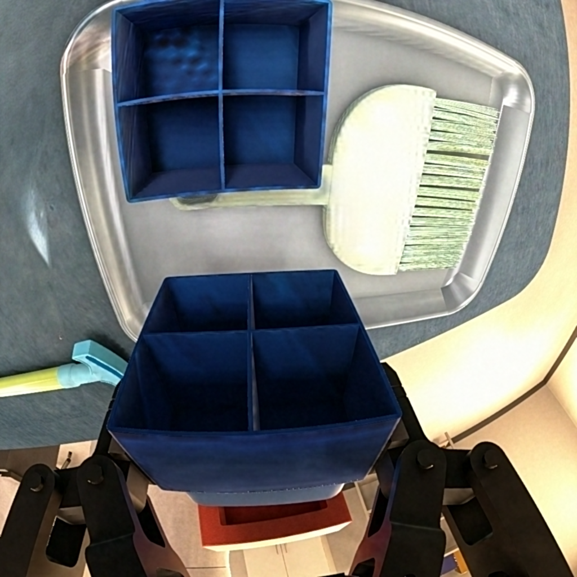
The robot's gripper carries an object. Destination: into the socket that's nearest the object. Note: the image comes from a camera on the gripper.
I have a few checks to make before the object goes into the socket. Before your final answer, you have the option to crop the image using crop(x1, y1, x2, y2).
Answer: crop(120, 257, 440, 577)
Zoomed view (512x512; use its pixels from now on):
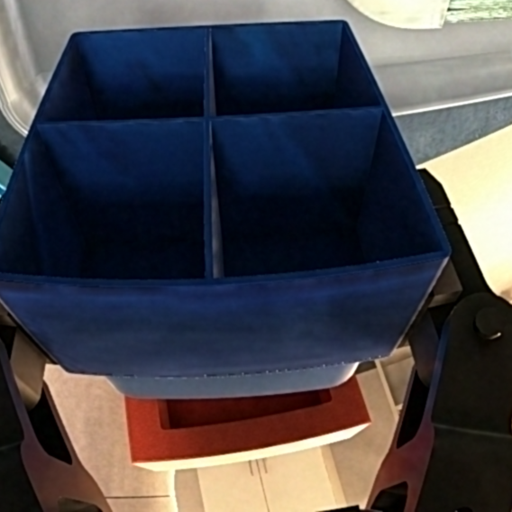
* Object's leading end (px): [226, 289]
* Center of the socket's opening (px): [232, 344]
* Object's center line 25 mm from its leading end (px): [219, 235]
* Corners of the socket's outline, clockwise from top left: [145, 285], [292, 263], [332, 401], [161, 430]
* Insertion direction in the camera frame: [-0.03, 0.81, 0.59]
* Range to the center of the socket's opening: 19.9 cm
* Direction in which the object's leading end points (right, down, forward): [-0.01, 0.84, 0.54]
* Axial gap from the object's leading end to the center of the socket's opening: 73.9 mm
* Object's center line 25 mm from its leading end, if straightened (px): [220, 241]
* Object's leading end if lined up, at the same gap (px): [221, 261]
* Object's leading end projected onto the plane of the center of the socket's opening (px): [235, 363]
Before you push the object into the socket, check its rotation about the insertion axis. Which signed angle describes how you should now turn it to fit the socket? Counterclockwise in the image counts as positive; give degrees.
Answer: +6°
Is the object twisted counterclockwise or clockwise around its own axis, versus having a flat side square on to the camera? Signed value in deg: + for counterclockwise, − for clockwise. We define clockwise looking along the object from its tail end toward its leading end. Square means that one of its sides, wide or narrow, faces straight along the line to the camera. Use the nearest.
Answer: -4
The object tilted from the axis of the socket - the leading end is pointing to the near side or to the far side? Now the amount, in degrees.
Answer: 4° to the near side
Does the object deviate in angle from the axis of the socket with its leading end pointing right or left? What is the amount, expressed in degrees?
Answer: 0°
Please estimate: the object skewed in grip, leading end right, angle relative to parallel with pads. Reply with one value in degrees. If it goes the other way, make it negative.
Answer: 0
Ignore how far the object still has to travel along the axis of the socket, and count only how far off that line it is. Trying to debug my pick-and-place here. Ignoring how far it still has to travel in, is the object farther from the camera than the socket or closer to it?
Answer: Closer
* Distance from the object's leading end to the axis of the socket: 8.6 mm
